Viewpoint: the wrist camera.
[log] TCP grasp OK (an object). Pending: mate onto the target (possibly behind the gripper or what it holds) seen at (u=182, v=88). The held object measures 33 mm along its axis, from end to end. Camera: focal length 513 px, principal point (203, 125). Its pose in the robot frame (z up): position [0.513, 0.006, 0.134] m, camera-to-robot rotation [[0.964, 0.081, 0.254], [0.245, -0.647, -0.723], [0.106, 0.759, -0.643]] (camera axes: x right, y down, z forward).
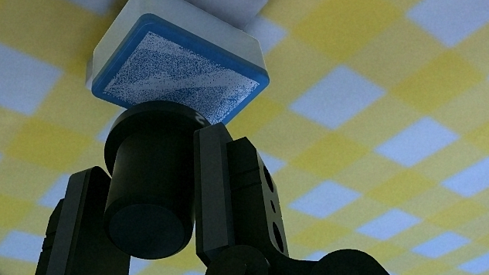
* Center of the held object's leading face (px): (164, 146)
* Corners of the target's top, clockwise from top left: (144, 17), (275, 80), (210, 141), (86, 95)
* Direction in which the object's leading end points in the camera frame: [0.05, -0.54, 0.84]
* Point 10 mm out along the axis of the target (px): (185, 114)
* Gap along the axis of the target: 14 mm
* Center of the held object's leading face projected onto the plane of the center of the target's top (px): (162, 110)
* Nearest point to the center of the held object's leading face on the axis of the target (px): (186, 124)

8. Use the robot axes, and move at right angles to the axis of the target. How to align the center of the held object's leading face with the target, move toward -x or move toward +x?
+x

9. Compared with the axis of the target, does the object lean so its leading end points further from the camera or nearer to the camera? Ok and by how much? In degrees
17° further

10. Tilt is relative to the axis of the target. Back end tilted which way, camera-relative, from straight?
Toward the camera.

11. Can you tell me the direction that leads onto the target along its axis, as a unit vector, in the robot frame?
[0.00, 0.00, -1.00]

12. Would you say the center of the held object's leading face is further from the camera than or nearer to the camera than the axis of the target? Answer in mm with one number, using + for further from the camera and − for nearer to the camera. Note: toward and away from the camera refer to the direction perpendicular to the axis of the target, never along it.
9

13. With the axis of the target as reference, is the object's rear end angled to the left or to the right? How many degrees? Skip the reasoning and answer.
9° left

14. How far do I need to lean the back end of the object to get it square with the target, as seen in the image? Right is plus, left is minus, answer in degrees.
9°

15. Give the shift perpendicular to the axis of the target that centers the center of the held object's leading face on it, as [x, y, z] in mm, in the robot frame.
[3.9, 9.9, 0.0]
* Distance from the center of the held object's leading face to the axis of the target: 11 mm
